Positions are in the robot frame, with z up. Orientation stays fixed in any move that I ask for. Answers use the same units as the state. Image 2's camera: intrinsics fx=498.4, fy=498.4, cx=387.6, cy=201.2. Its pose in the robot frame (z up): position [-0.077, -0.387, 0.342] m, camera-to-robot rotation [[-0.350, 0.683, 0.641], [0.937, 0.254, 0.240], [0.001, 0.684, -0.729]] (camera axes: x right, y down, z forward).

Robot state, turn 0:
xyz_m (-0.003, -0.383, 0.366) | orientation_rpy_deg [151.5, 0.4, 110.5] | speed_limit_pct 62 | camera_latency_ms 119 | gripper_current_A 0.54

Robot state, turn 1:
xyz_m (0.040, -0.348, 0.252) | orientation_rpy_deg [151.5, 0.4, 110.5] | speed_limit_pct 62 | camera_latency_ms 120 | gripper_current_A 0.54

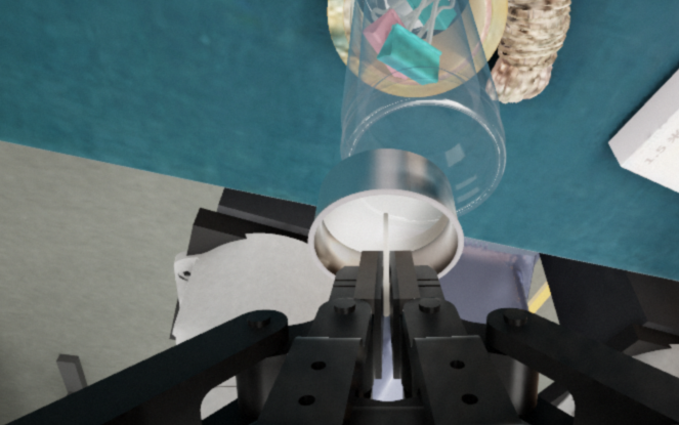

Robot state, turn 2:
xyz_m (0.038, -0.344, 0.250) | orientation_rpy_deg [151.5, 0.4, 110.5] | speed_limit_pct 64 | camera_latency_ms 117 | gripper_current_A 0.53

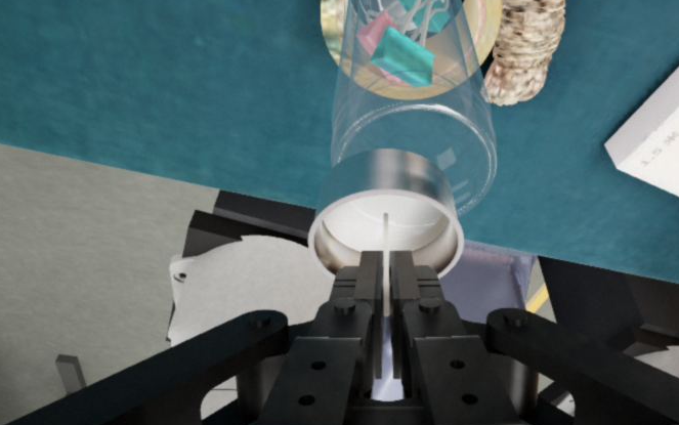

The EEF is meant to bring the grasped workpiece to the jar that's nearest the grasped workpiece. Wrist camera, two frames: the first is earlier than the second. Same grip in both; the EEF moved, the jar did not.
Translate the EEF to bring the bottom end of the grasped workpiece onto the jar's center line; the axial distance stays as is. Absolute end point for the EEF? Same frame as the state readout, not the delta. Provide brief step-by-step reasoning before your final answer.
Now at (0.038, -0.344, 0.250)
Move by (-0.006, 0.009, 0.000)
x: 0.038 - 0.006 = 0.032
y: -0.344 + 0.009 = -0.335
z: 0.250 + 0.000 = 0.250
=> (0.032, -0.335, 0.250)
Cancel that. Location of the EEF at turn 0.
(-0.003, -0.383, 0.366)
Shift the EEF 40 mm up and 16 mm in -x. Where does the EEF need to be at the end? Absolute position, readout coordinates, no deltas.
(0.022, -0.344, 0.290)
